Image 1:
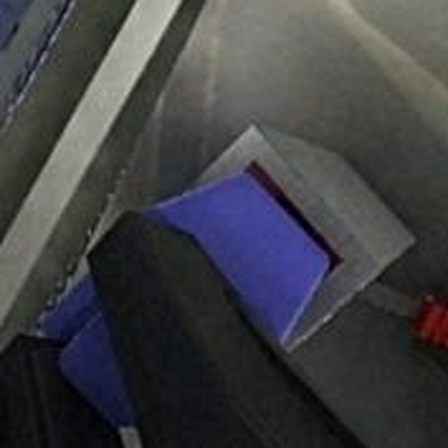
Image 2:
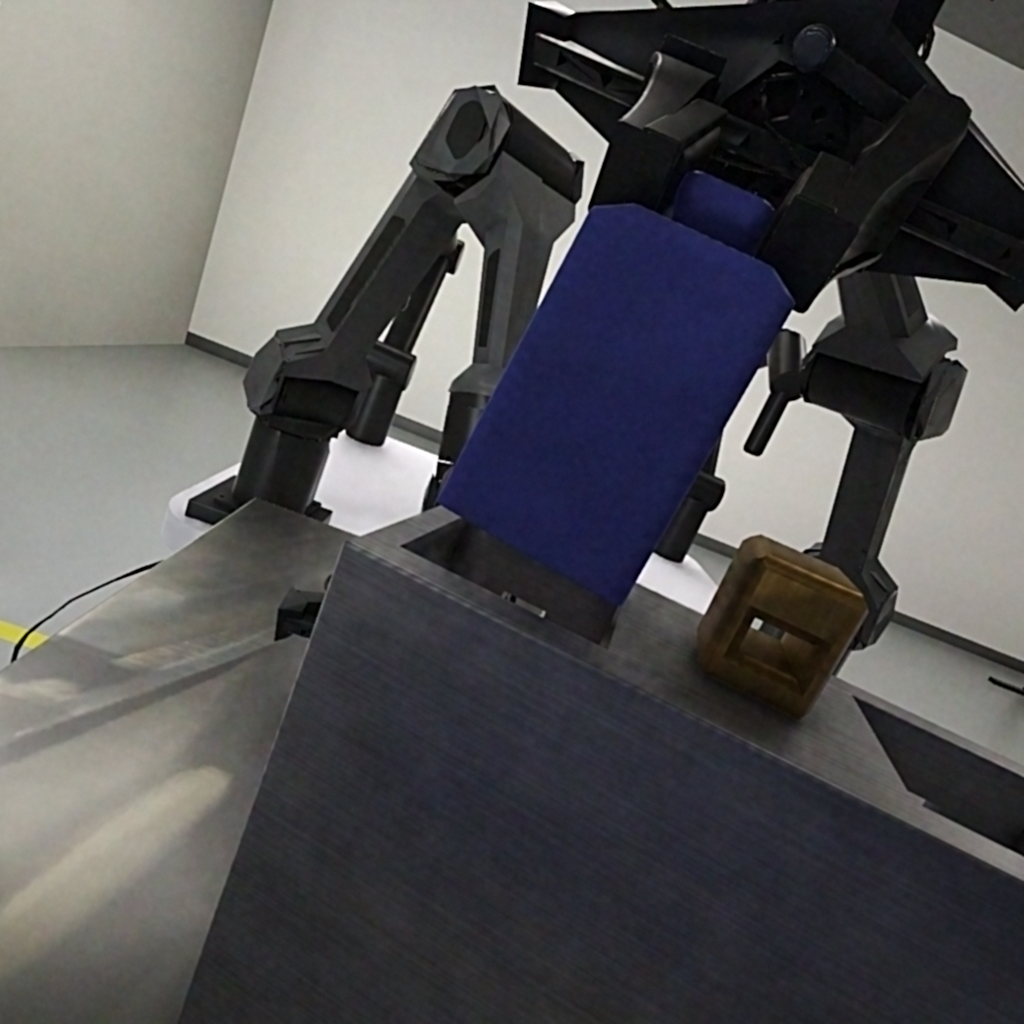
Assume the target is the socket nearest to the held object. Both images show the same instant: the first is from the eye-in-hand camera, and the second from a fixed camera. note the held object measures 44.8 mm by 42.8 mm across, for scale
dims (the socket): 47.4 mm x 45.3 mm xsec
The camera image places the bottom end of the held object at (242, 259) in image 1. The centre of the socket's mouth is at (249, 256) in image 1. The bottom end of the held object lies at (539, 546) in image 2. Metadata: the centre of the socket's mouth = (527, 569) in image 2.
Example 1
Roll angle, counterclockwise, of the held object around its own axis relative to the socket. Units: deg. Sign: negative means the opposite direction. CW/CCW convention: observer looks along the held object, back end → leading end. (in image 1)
0.6
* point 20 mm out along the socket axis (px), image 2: (559, 493)
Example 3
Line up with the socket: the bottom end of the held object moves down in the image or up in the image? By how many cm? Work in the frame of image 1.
up, 0.05 cm
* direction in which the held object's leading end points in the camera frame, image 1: [0.20, -0.21, 0.96]
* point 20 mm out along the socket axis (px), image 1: (227, 262)
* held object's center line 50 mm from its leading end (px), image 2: (644, 355)
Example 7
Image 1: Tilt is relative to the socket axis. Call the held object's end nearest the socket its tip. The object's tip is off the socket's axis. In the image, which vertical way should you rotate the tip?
Down
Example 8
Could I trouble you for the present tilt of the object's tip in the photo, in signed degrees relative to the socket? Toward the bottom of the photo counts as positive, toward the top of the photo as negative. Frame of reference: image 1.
-9.8°
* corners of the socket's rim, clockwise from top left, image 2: (400, 546), (470, 513), (627, 588), (606, 648)
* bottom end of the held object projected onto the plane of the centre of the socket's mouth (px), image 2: (528, 570)
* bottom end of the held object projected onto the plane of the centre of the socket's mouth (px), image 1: (249, 258)
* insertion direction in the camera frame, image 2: [-0.37, 0.90, 0.24]
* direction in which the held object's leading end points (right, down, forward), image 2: [-0.47, 0.87, 0.11]
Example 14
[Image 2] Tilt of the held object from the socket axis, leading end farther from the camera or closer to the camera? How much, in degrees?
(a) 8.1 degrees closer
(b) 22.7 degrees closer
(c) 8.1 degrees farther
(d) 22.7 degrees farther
a
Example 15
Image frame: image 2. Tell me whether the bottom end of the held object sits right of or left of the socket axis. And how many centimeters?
right, 0.04 cm
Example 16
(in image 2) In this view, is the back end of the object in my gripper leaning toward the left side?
No
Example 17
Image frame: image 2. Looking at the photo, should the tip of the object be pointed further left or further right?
It should be pointed further right.
